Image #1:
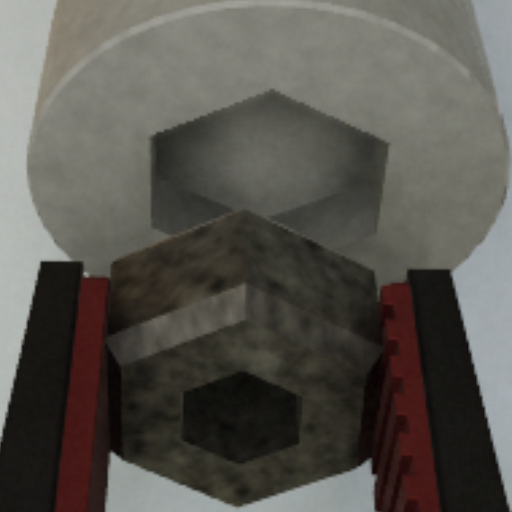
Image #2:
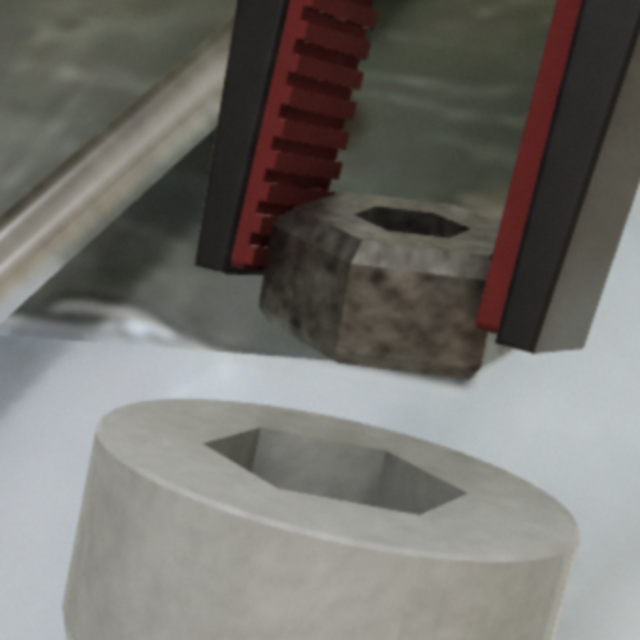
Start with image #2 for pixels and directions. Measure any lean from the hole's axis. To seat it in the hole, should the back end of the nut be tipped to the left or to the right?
right

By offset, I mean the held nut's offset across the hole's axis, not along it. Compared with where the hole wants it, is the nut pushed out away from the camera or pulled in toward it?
Pulled in

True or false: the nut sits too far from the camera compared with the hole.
False

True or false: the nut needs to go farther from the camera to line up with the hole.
True

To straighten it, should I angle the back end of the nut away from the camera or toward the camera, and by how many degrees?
Away from the camera, 7 degrees

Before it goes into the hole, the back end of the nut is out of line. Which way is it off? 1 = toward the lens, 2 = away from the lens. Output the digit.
1

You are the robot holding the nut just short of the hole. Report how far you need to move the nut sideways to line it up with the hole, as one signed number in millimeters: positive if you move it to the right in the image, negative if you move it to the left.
-3.3 mm
